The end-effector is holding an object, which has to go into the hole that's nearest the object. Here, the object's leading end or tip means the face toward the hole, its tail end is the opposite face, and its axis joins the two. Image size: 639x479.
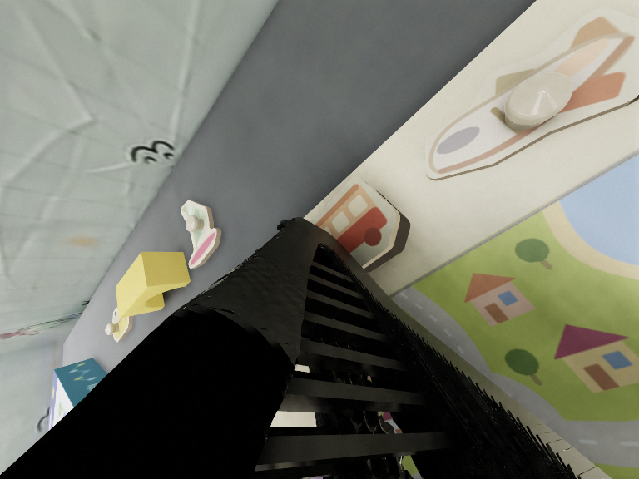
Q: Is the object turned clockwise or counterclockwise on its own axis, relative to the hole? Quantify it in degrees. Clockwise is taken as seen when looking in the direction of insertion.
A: 1° counterclockwise
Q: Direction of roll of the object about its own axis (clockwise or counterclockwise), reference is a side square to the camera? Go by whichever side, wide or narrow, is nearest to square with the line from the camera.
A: counterclockwise
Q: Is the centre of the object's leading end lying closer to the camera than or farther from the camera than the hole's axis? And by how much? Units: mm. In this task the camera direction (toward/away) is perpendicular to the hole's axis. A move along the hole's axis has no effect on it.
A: 0.5 mm farther
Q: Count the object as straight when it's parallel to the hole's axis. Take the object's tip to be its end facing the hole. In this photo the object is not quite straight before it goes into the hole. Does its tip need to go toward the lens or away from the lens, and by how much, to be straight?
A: Away from the lens, 9°
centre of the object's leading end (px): [324, 254]
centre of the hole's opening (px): [337, 255]
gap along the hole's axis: 10.5 mm
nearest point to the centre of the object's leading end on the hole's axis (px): [325, 255]
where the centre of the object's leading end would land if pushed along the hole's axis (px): [336, 254]
